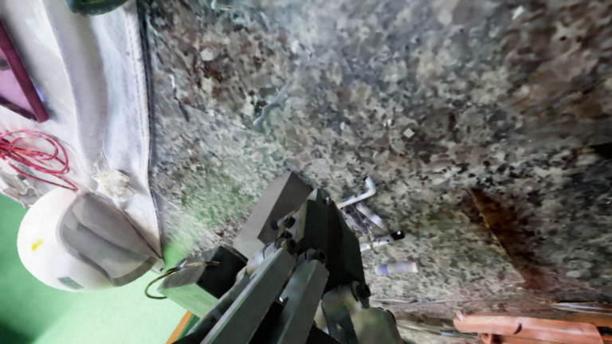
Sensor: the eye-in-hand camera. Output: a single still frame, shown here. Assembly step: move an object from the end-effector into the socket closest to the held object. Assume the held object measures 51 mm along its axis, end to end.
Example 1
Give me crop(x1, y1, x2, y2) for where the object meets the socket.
crop(230, 160, 330, 260)
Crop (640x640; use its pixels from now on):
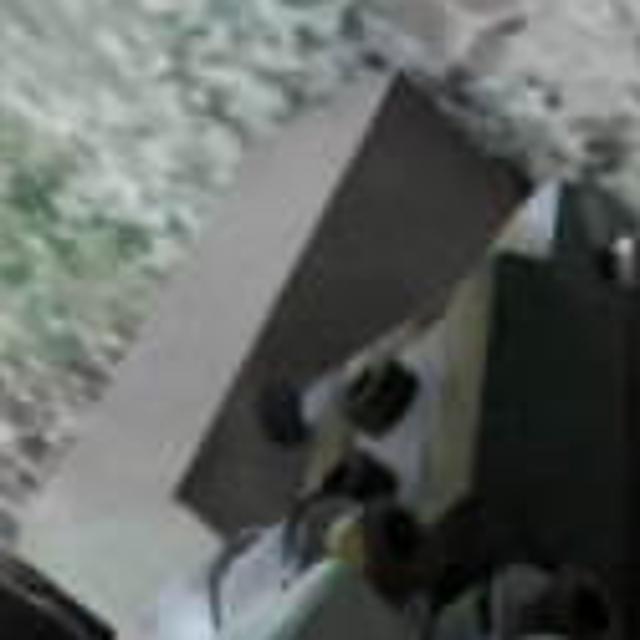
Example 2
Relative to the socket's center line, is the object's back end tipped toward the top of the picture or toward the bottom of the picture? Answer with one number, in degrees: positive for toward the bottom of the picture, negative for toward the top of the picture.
-10
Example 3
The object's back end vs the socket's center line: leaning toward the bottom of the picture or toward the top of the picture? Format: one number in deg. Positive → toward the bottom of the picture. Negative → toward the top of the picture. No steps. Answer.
-10
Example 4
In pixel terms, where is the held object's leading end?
(324, 414)
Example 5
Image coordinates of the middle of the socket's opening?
(286, 413)
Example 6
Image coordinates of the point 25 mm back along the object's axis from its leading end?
(459, 326)
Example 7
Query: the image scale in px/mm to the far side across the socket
6.5
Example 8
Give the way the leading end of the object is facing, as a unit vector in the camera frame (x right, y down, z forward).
[-0.63, 0.51, 0.58]
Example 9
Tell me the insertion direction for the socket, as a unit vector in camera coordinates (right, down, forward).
[-0.72, 0.36, 0.59]
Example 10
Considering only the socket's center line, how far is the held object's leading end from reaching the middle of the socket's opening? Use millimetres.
3.5 mm
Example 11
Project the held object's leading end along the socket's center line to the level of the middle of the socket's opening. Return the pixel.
(304, 420)
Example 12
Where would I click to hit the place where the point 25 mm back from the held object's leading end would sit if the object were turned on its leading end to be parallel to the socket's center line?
(480, 362)
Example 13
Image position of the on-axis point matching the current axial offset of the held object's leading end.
(306, 406)
